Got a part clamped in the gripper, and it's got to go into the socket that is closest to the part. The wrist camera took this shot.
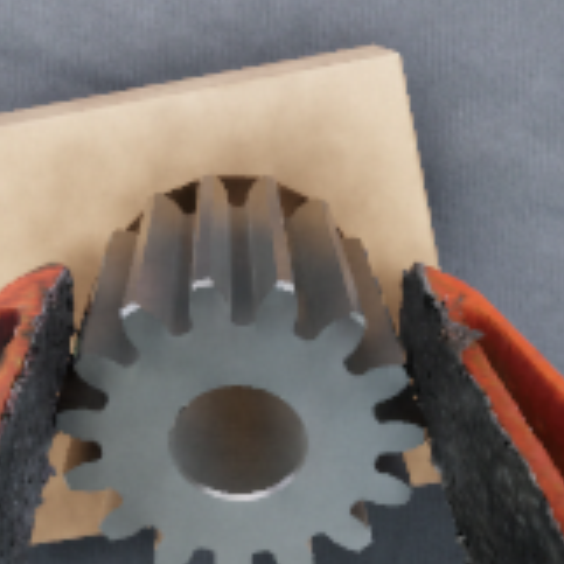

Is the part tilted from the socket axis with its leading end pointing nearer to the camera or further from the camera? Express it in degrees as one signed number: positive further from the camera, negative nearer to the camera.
-12
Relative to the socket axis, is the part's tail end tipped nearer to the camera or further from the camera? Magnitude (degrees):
further, 12°
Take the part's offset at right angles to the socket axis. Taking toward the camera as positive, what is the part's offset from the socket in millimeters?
5.6 mm
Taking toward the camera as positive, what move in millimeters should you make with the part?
-5.6 mm
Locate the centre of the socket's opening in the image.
x=233, y=306
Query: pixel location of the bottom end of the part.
x=233, y=300
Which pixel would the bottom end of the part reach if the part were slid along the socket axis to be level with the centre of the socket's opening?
x=233, y=272
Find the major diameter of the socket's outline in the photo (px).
266 px
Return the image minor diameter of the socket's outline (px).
258 px
